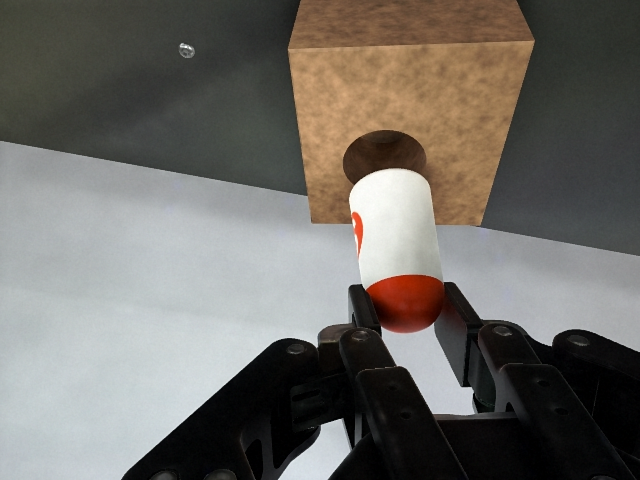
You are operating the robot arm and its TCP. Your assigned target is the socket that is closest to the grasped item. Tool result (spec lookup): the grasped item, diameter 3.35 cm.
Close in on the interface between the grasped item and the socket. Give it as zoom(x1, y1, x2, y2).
zoom(210, 80, 550, 420)
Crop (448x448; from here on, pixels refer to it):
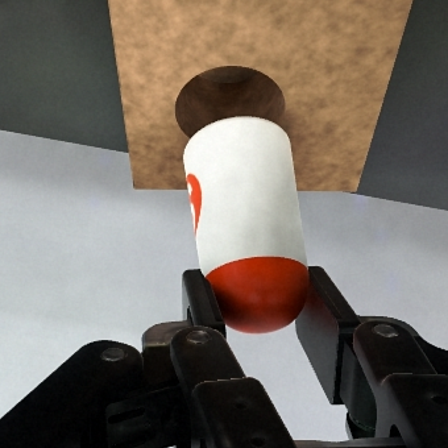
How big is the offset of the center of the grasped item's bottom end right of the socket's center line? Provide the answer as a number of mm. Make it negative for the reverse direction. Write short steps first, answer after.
Leading end at (235, 146), socket at (229, 111)
Gap along the axis ≈ 6.8 mm
Pushed straight in, it lands at (235, 132)
Its miss has a component of 5.4 px right
Scale that way ≈ 3.16 px/mm
Offset = 5.4 / 3.16 = 1.7 mm
=> 1.7
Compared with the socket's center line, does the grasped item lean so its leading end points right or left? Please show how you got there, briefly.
Leading end at (235, 146)
50 mm back along its center line: (256, 291)
If it were straight, that would be at (237, 278)
The difference has a component of 19.2 px right
At about 3.77 px/mm, that's 19.2 / 3.77 = 5.1 mm
Its rear end leans asin(5.1 / 50) = 6° that way, so its leading end points left
=> left
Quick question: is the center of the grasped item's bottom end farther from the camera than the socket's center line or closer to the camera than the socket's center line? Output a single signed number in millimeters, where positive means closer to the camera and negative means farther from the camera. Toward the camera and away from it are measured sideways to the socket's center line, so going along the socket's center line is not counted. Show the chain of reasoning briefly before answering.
Leading end at (235, 146), socket at (229, 111)
Gap along the axis ≈ 6.8 mm
Pushed straight in, it lands at (235, 132)
Its miss has a component of 21.4 px farther from the camera
Scale that way ≈ 2.37 px/mm
Offset = 21.4 / 2.37 = 9.0 mm
=> -9.0
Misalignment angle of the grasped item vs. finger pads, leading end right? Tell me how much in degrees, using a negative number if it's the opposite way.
-1
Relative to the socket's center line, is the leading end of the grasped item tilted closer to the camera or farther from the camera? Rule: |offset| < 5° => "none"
closer
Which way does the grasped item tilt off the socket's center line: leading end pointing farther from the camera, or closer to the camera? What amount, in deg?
9° closer
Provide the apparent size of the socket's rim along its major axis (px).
110
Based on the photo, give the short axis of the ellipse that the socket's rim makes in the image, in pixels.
84
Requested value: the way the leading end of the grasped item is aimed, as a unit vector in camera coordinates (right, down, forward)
[-0.04, -0.85, 0.52]
